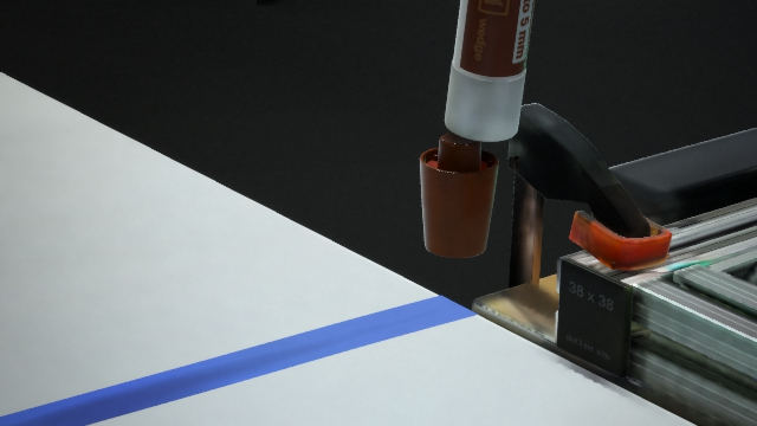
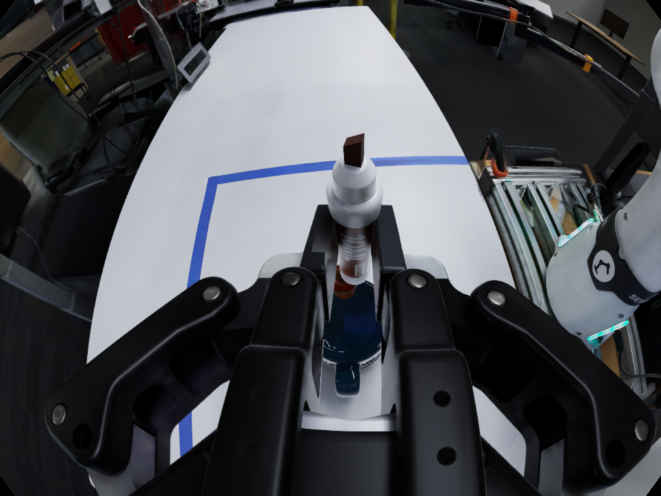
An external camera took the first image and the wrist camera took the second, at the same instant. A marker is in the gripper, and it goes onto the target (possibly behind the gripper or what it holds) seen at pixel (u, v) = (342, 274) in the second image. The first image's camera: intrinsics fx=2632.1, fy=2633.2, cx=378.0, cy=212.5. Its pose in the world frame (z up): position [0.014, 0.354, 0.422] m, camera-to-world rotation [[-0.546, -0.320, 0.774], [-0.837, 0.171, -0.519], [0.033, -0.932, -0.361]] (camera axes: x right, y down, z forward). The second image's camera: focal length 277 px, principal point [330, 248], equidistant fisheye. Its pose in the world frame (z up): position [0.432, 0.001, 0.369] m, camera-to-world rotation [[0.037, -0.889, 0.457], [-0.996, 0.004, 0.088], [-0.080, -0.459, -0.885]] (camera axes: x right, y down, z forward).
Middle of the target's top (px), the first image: [460, 138]
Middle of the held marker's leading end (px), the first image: [481, 126]
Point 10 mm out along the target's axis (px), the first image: [462, 98]
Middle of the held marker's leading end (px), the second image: [354, 270]
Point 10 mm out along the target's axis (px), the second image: [341, 268]
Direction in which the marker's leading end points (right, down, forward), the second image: [0.08, 0.35, 0.93]
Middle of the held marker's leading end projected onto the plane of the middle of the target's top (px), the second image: [354, 271]
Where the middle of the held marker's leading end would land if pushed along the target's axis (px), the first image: [480, 130]

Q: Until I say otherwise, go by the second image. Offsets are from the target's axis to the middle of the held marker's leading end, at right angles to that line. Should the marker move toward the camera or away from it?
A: toward

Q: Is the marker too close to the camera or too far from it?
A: Too far

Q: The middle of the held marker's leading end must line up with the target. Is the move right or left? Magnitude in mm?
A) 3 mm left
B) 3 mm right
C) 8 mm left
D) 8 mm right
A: C

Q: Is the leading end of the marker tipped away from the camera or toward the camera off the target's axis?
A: Away

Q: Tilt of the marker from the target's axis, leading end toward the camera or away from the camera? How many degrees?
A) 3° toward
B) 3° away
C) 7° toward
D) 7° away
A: D
